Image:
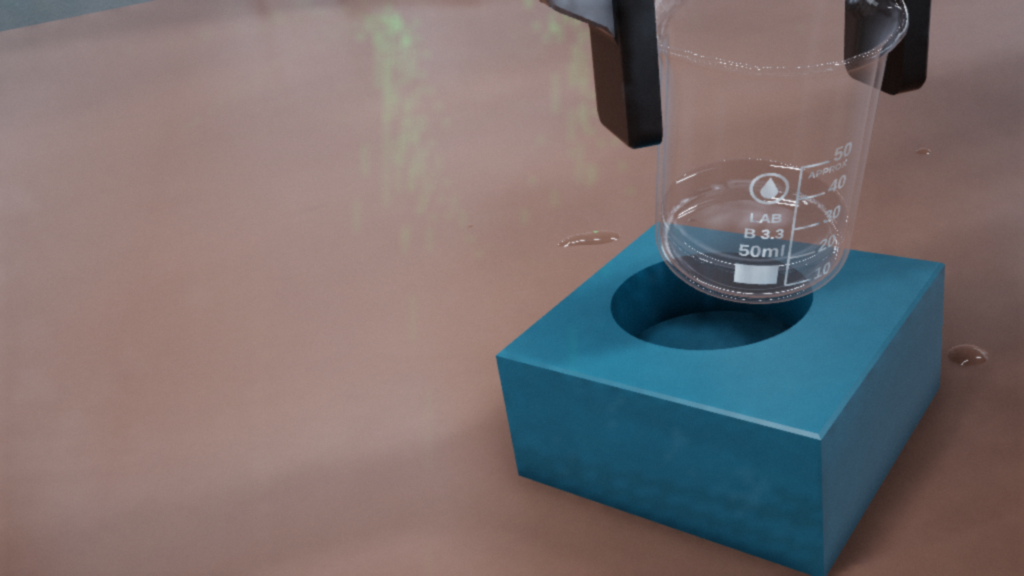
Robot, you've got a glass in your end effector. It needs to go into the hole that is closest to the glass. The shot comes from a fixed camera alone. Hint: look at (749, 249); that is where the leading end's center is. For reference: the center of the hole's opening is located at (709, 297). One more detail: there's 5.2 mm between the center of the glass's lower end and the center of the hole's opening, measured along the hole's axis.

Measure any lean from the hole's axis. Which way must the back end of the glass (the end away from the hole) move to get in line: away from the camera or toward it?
Away from the camera
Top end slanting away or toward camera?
toward
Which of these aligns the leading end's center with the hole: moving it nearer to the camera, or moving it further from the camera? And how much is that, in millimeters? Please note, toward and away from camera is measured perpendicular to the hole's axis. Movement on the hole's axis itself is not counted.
12.3 mm nearer
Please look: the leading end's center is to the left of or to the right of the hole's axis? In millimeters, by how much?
9.5 mm right
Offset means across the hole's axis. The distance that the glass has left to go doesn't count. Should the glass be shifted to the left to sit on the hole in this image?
Yes
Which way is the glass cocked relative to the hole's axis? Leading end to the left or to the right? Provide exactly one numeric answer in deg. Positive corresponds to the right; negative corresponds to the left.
-7
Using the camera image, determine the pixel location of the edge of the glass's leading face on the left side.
(661, 247)
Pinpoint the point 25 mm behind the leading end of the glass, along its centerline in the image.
(759, 159)
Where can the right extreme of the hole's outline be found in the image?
(812, 290)
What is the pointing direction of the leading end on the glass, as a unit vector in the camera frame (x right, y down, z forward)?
[0.07, 0.74, 0.66]
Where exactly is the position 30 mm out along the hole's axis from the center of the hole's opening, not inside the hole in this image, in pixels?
(700, 173)
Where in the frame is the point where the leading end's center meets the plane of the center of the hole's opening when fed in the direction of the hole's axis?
(750, 269)
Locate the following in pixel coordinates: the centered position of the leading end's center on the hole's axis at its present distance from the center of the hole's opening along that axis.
(708, 276)
